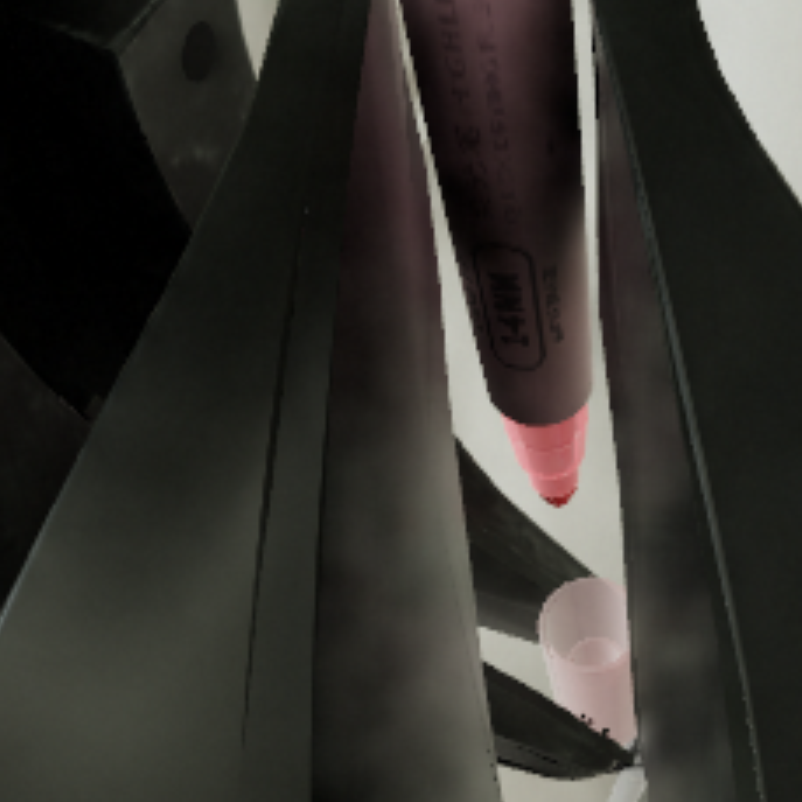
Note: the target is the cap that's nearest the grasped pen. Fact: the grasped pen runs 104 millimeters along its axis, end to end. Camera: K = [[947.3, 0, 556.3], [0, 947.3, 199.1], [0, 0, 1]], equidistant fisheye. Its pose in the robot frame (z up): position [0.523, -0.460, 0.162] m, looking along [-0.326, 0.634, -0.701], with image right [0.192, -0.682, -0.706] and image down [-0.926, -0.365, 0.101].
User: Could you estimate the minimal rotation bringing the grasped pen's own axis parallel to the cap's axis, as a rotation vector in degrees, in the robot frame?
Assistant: [0, 0, 0]

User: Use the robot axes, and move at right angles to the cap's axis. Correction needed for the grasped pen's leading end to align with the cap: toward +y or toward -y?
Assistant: -y

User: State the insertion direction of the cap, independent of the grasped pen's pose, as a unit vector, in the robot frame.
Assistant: [-0.88, 0.13, -0.46]

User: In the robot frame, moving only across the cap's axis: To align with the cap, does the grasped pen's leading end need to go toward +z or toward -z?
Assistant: +z

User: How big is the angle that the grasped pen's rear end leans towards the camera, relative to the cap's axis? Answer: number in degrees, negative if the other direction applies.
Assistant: 0

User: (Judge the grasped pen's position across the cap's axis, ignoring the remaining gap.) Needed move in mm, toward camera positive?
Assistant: 16.9 mm

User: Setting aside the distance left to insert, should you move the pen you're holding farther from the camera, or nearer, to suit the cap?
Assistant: Nearer
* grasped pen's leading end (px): [557, 501]
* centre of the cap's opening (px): [591, 624]
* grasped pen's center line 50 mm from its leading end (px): [516, 226]
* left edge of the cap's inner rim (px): [545, 630]
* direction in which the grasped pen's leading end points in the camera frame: [0.07, 0.72, 0.69]
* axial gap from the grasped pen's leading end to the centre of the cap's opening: 0.9 mm
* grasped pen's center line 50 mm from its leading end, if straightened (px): [513, 225]
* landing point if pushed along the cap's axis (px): [557, 505]
